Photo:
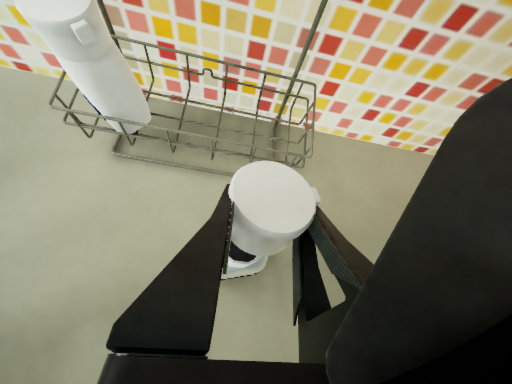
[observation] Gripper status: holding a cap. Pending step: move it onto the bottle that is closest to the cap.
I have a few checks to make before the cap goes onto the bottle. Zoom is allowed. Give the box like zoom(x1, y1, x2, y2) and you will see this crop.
zoom(210, 170, 330, 290)
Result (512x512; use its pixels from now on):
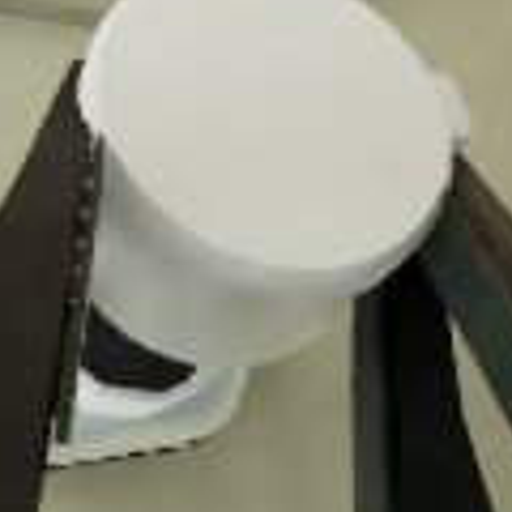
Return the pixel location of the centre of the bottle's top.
(144, 279)
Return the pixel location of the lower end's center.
(209, 220)
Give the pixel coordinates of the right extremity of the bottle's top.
(259, 284)
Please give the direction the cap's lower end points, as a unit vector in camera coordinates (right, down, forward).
[-0.25, 0.56, 0.79]
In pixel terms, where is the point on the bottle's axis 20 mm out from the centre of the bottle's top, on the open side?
(164, 248)
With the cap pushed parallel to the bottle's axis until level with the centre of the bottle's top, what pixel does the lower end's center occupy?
(185, 253)
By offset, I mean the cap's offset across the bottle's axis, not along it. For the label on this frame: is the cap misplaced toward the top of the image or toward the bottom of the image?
Top
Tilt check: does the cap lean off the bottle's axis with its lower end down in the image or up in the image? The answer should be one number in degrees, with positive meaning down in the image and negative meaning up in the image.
+11
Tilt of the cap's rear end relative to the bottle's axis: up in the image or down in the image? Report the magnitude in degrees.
11° up
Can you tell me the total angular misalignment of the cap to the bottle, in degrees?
12
